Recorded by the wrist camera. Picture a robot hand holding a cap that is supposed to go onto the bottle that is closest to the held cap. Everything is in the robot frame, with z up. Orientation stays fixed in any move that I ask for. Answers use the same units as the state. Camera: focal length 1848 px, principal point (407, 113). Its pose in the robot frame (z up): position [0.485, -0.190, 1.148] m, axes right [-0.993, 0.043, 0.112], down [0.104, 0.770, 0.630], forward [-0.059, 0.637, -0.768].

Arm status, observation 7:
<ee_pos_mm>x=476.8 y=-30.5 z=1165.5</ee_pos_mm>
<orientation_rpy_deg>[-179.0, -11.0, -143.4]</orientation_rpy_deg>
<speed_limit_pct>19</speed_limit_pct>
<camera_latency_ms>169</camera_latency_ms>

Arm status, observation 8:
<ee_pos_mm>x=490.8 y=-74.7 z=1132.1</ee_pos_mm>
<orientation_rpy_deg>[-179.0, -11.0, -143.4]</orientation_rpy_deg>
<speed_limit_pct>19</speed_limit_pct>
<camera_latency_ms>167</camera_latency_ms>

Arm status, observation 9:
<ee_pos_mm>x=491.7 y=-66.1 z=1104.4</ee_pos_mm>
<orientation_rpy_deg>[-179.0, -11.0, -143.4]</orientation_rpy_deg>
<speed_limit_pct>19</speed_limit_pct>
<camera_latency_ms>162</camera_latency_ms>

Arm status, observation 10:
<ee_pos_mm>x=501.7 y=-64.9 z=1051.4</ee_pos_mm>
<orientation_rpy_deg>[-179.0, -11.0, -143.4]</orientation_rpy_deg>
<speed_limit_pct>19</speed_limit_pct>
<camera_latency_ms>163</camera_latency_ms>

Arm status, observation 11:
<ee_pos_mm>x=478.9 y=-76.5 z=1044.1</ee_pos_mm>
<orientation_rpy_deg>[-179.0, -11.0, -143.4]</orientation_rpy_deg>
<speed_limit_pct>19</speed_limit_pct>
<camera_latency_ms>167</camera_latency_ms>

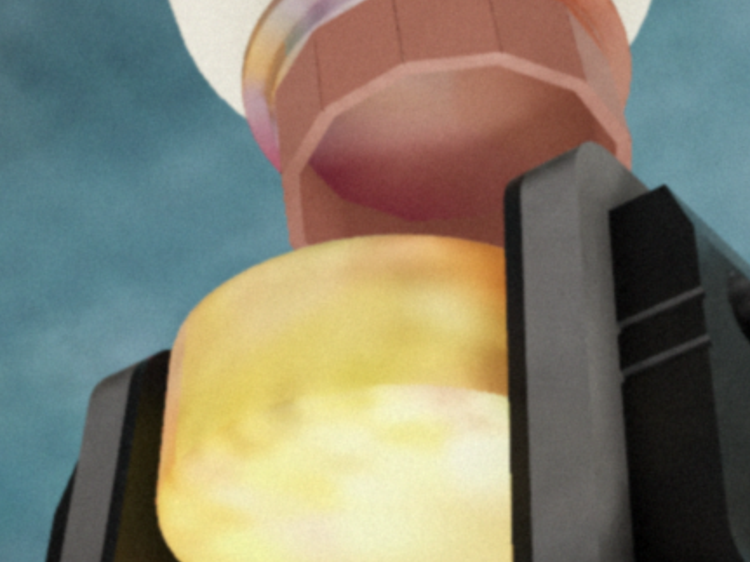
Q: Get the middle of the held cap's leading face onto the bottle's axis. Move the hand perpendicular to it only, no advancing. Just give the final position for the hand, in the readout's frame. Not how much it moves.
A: x=471.4 y=-75.7 z=1044.1
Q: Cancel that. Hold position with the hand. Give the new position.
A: x=478.9 y=-76.5 z=1044.1
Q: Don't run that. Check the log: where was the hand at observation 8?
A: x=490.8 y=-74.7 z=1132.1
